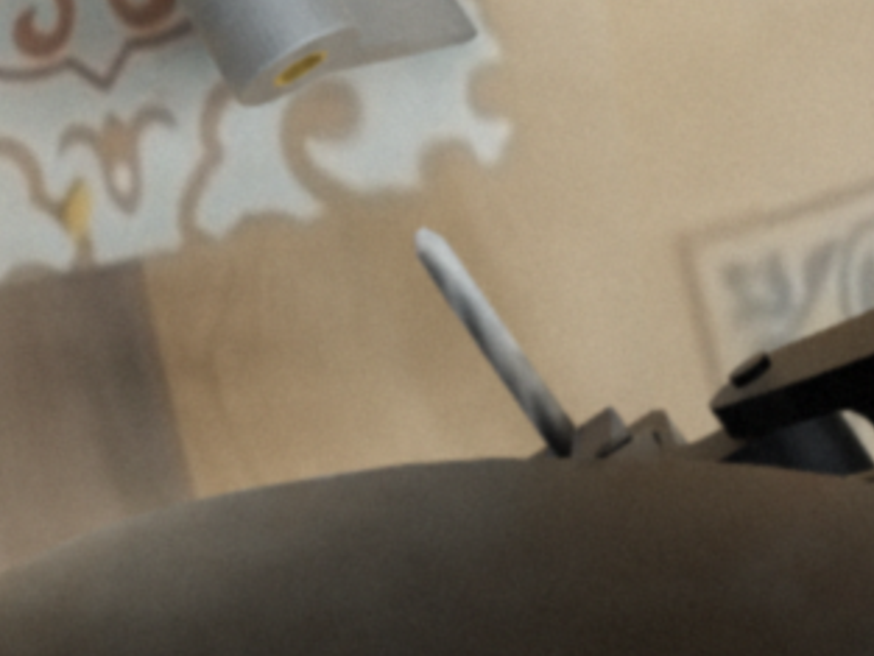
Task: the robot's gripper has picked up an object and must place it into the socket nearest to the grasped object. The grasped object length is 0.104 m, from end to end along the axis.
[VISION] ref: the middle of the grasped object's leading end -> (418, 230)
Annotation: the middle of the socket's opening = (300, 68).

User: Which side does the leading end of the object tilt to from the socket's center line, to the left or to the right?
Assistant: Left

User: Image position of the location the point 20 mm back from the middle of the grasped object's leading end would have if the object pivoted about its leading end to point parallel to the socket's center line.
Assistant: (487, 336)

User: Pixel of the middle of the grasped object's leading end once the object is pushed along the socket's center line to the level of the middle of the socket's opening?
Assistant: (311, 60)
